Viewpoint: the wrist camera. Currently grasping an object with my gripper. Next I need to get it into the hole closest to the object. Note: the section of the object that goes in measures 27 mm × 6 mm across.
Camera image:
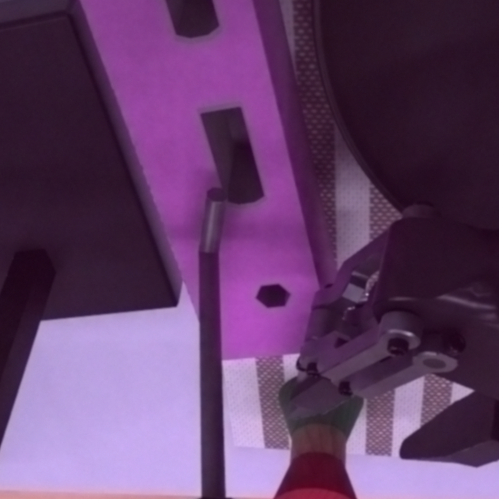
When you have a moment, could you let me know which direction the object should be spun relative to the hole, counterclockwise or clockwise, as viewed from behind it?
Counterclockwise

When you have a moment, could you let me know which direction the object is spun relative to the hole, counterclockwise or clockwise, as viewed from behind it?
Clockwise

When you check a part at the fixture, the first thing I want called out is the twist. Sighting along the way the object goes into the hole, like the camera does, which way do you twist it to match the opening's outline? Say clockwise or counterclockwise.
counterclockwise

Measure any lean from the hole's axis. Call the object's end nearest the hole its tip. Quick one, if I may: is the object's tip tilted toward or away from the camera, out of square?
Toward

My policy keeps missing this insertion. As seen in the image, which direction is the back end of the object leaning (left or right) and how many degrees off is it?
Right, 8.0 degrees

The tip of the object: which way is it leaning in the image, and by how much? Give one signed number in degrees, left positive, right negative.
8.0°

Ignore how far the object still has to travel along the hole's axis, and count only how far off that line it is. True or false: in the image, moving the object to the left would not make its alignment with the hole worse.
False

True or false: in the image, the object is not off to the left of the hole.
False

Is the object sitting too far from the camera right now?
Yes

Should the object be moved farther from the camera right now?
No
